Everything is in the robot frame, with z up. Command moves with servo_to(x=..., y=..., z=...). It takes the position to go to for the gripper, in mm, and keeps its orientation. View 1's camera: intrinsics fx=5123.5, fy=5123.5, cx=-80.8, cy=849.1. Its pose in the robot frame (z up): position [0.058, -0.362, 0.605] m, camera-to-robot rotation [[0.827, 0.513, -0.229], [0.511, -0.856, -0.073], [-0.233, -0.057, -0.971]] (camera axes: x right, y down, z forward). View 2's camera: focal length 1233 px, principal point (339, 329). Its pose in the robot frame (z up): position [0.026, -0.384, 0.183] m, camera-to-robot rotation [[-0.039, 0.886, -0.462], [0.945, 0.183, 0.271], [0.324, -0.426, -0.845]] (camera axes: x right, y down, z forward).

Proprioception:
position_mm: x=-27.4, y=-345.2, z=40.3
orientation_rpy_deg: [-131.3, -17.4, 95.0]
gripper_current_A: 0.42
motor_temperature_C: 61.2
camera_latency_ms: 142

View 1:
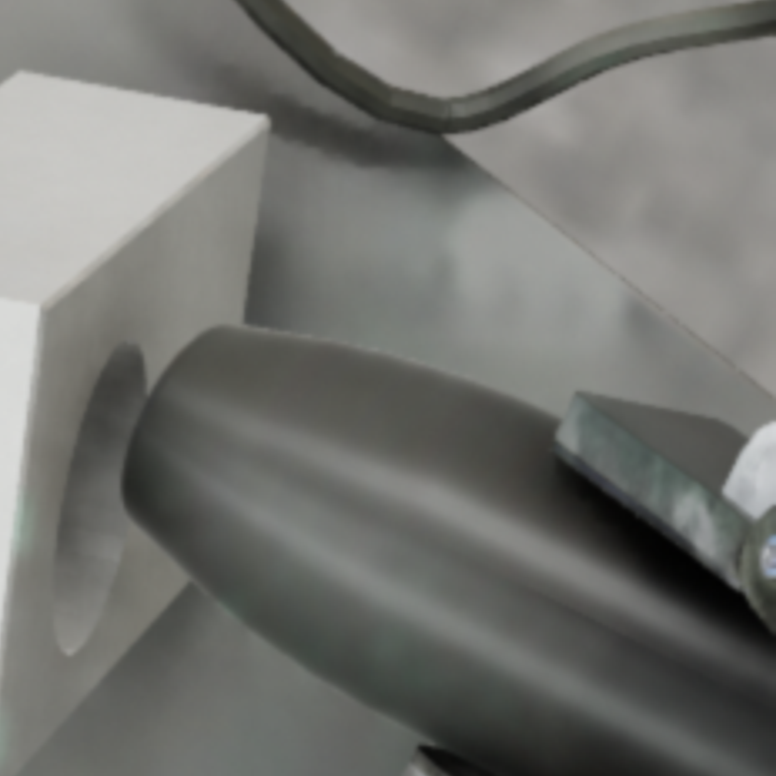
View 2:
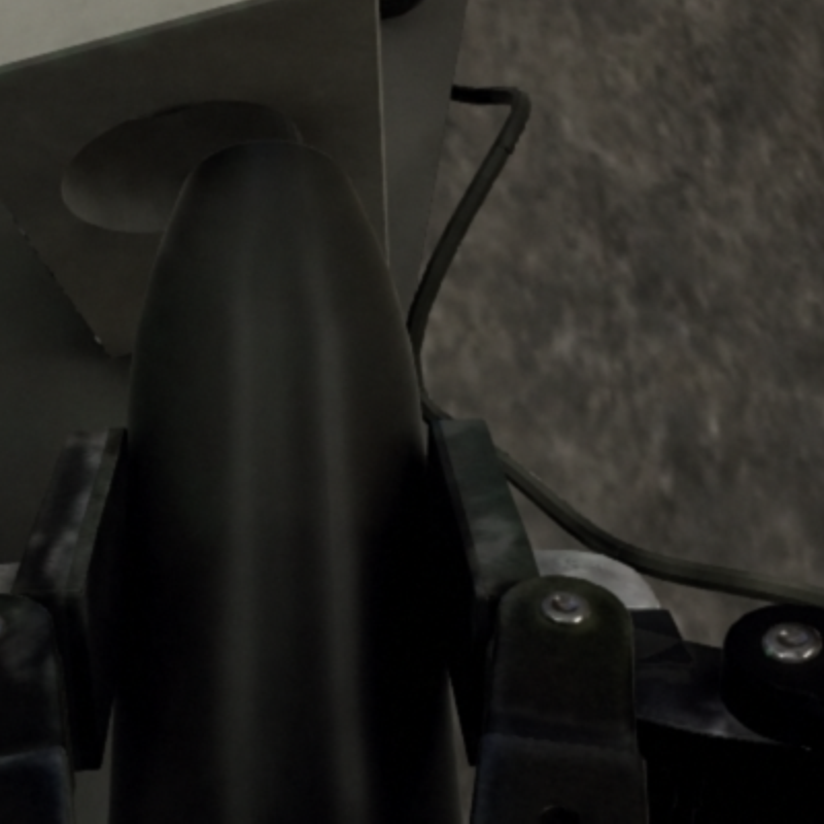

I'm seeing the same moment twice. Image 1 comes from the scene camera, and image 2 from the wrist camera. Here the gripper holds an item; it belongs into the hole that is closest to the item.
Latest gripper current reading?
0.42 A
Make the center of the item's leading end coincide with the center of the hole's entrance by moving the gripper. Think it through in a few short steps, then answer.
Now at x=-27.4, y=-345.2, z=40.3
Move by x=-3.8, y=-11.7, z=-6.0
x: -27.4 - 3.8 = -31.2
y: -345.2 - 11.7 = -356.9
z: 40.3 - 6.0 = 34.3
So: servo_to(x=-31.2, y=-356.9, z=34.3)
